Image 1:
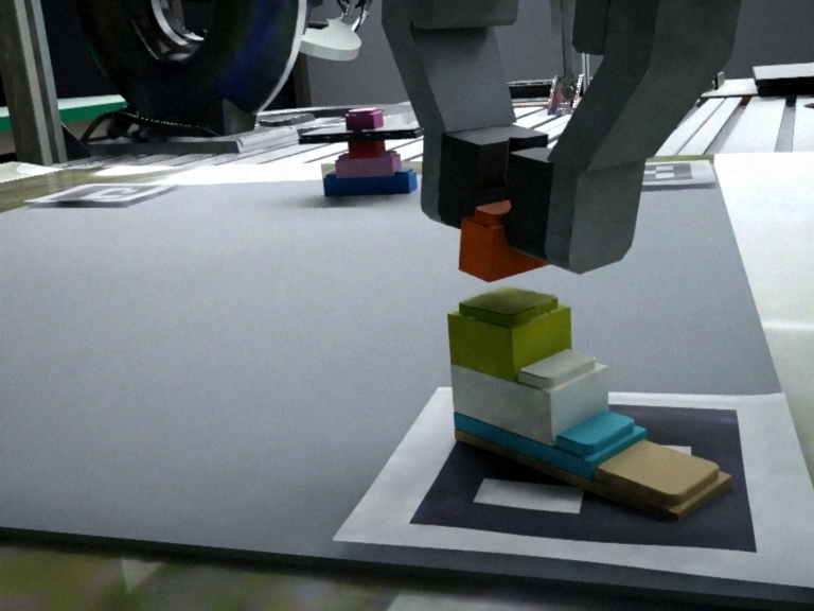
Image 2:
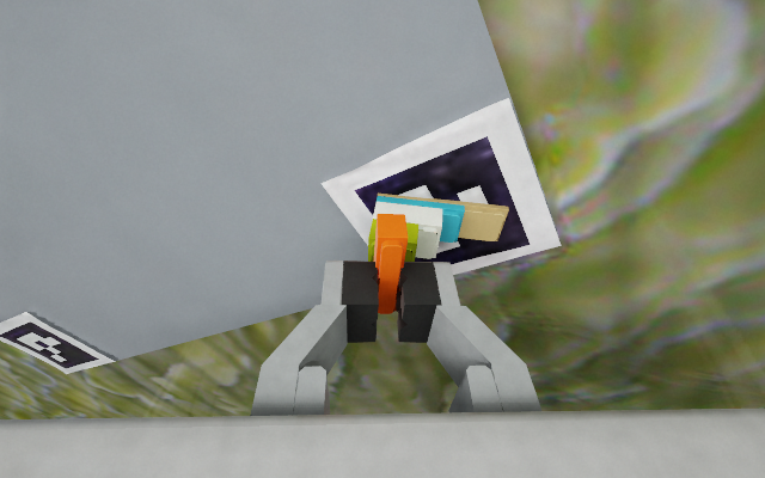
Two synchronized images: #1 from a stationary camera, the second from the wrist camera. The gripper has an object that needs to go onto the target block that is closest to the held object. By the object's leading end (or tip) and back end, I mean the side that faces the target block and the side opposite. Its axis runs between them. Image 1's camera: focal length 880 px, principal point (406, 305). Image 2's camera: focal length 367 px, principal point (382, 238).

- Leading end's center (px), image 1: (534, 258)
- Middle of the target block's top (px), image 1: (508, 299)
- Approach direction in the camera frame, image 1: [0.08, 0.96, 0.28]
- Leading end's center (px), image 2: (386, 254)
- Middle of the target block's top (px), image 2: (390, 261)
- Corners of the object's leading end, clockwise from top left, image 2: (377, 213), (405, 214), (394, 287), (371, 287)
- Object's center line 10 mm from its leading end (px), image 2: (388, 279)
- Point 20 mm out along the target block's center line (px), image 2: (383, 311)
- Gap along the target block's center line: 5 mm
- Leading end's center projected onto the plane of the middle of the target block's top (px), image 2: (388, 242)
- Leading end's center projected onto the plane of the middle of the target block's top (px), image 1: (535, 287)
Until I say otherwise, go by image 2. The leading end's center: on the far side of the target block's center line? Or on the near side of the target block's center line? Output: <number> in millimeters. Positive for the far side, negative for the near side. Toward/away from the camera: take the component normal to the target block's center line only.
-9
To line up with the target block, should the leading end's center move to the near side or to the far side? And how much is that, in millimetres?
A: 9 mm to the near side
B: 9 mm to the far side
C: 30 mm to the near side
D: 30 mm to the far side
B
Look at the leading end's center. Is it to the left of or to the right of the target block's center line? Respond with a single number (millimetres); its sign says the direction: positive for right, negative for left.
-2
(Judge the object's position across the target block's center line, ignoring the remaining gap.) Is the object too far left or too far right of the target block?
left
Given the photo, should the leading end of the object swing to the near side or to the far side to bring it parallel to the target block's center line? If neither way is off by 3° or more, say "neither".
neither
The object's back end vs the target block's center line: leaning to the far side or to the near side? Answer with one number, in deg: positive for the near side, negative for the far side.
1
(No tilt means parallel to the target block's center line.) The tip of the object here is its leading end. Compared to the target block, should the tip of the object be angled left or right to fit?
Right.
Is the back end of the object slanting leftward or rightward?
It slants rightward.
